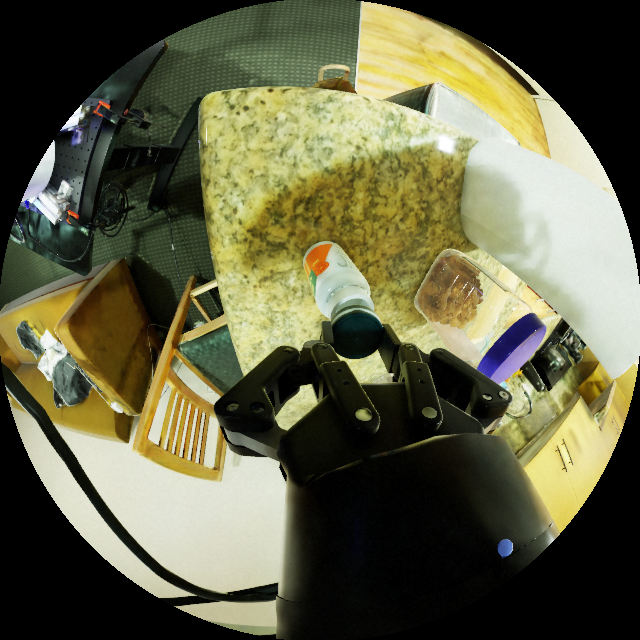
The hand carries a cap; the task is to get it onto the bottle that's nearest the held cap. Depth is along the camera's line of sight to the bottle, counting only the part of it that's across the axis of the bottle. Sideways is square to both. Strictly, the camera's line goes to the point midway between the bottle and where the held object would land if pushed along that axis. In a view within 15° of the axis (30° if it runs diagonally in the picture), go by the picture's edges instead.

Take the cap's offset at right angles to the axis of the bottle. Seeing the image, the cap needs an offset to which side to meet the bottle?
The right
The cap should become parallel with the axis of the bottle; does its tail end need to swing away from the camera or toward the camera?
away
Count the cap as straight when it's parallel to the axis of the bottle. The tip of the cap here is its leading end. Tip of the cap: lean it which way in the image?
Left
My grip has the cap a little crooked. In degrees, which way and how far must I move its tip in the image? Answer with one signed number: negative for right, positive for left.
6.2°
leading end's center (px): [354, 328]
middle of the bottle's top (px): [352, 314]
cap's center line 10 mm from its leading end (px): [356, 335]
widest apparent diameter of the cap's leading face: 52 px
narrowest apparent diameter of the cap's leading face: 44 px
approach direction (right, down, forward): [-0.21, -0.64, 0.74]
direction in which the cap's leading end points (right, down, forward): [0.01, -0.50, 0.87]
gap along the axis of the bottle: 15.8 mm
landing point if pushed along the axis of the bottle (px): [348, 315]
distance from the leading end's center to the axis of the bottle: 3.7 mm
